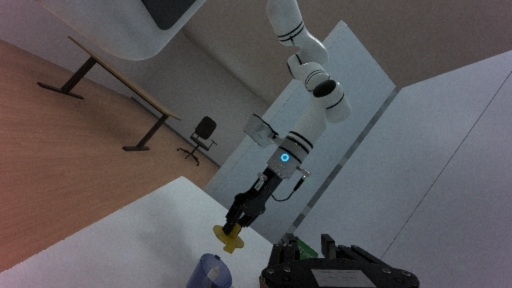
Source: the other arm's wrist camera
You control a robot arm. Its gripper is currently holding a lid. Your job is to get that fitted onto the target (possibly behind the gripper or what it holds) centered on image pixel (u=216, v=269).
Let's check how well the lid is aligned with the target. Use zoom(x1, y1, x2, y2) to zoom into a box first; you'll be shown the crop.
zoom(160, 178, 270, 288)
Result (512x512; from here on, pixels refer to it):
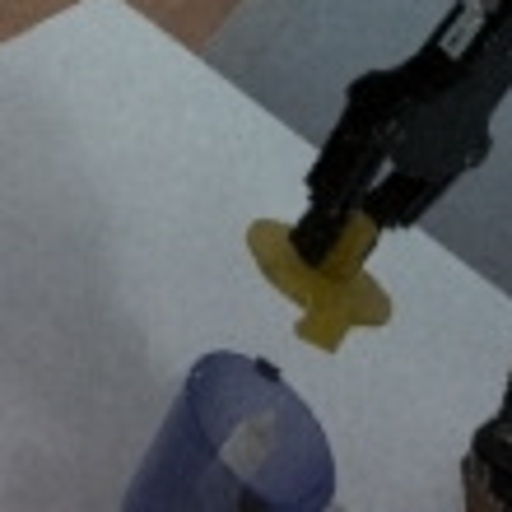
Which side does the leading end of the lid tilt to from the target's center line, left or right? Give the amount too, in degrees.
right, 9°
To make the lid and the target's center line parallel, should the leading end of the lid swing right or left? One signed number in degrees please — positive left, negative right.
9
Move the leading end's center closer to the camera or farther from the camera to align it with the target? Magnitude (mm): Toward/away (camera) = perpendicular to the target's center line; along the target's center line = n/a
Unclear from this view: probably between 48.0 mm closer and 35.0 mm closer. I'd look again from closer, or from another side.
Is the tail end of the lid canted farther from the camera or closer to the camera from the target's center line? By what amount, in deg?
farther, 4°
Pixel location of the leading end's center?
(306, 294)
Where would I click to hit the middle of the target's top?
(263, 426)
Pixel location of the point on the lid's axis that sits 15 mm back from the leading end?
(325, 260)
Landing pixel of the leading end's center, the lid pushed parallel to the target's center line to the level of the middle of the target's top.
(262, 350)
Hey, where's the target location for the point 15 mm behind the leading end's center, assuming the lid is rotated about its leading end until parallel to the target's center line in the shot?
(329, 264)
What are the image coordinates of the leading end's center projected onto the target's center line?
(313, 361)
